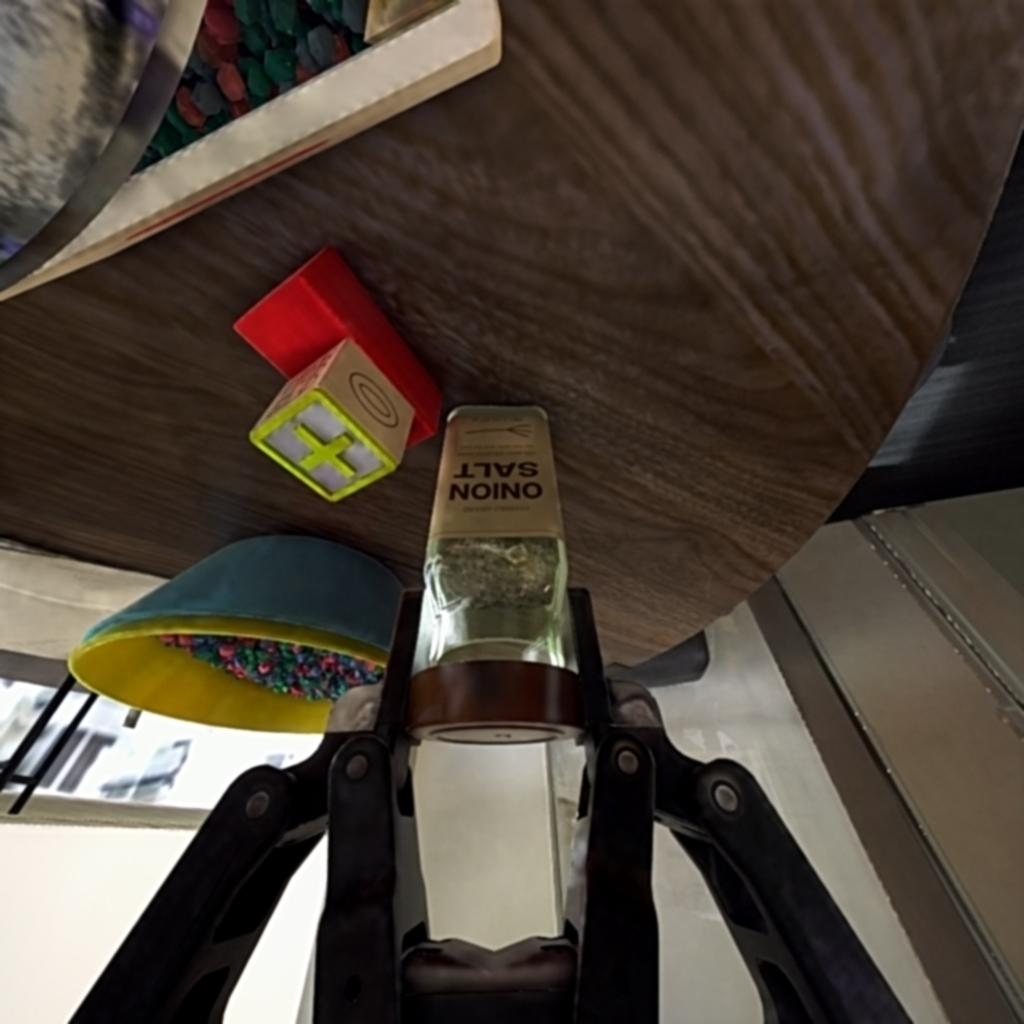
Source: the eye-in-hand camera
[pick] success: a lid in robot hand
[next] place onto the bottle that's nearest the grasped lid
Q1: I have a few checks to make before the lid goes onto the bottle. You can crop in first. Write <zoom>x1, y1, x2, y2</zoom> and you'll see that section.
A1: <zoom>390, 570, 630, 810</zoom>
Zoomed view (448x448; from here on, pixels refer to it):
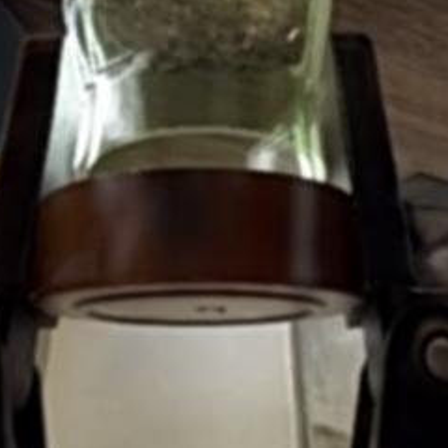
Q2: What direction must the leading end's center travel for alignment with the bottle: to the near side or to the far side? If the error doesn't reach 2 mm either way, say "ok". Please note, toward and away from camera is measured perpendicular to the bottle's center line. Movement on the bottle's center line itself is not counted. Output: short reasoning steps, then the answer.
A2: Leading end at [201, 211], bottle at [200, 179]
Gap along the axis ≈ 6.0 mm
Pushed straight on, it lands at [201, 169]
Its miss has a component of 10.4 px to the near side
Scale that way ≈ 2.46 px/mm
Offset = 10.4 / 2.46 = 4.2 mm
Answer: far side
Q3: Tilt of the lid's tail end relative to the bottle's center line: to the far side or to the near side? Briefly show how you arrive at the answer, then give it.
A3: If it were straight, the lid would be seen about 72° from end-on
It's seen about 77° from end-on
Its tail end leans 77 - 72 = 5° to the far side, so its leading end points to the near side
Answer: far side
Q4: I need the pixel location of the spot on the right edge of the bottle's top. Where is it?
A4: [326, 178]
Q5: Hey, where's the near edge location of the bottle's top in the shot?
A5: [200, 126]
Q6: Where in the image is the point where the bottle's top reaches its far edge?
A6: [200, 220]
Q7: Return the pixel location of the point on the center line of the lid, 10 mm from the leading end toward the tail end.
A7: [200, 290]
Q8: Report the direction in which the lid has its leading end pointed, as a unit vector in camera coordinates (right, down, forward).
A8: [-0.01, -0.80, 0.60]
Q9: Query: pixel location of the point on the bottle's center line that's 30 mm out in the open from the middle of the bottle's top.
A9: [199, 423]
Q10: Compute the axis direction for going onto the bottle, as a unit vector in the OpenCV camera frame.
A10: [-0.02, -0.74, 0.67]
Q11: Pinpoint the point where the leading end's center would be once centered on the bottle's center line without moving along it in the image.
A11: [200, 220]
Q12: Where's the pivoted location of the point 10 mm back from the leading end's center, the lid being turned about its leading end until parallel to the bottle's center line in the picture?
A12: [200, 289]
